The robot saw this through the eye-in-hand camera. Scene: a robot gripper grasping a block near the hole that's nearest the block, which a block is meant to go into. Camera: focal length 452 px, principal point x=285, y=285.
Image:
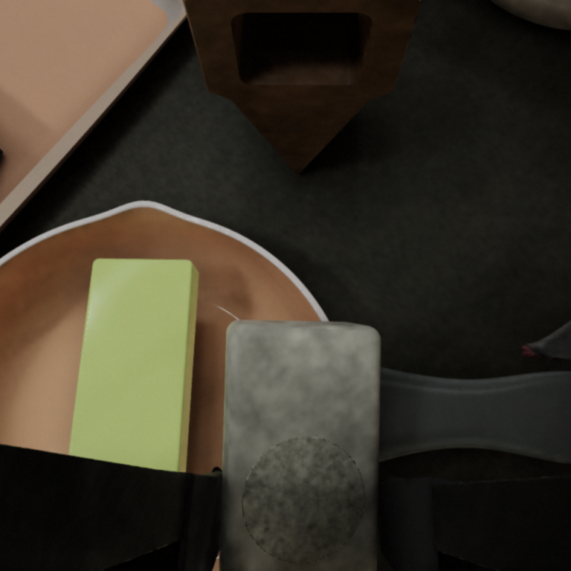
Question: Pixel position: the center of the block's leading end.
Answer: x=299, y=322

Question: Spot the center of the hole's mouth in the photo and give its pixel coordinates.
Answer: x=300, y=52

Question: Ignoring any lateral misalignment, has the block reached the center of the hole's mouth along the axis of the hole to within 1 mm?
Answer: no

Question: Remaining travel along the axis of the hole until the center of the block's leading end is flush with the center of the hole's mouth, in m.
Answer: 0.063 m

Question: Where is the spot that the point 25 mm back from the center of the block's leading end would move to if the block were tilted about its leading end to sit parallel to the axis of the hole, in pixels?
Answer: x=298, y=448

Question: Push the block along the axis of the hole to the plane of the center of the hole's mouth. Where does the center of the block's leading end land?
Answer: x=300, y=66

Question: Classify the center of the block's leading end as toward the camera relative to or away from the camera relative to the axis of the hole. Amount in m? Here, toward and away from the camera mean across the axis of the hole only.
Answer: away, 0.005 m

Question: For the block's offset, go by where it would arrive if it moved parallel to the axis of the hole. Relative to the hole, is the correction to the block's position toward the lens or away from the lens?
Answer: Toward the lens

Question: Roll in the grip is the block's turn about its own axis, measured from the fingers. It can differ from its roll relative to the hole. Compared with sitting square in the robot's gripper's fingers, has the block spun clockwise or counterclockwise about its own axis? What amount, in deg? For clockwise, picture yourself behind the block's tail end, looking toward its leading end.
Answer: clockwise, 9.2°

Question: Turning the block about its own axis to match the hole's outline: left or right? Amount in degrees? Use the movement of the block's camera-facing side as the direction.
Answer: left, 9.1°

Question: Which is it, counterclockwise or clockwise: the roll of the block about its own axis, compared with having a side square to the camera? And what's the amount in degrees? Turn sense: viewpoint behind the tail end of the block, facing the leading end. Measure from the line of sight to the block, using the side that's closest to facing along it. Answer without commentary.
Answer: clockwise, 9.8°

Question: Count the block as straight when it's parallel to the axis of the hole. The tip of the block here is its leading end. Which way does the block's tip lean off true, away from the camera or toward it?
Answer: Toward

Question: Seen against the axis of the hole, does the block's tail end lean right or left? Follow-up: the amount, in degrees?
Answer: left, 1.0°

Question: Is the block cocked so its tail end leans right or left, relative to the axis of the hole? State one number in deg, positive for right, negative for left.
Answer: -1.0

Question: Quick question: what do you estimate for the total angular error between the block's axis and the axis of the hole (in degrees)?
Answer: 12.4°

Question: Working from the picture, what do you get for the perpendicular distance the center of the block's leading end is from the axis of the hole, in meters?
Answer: 0.005 m
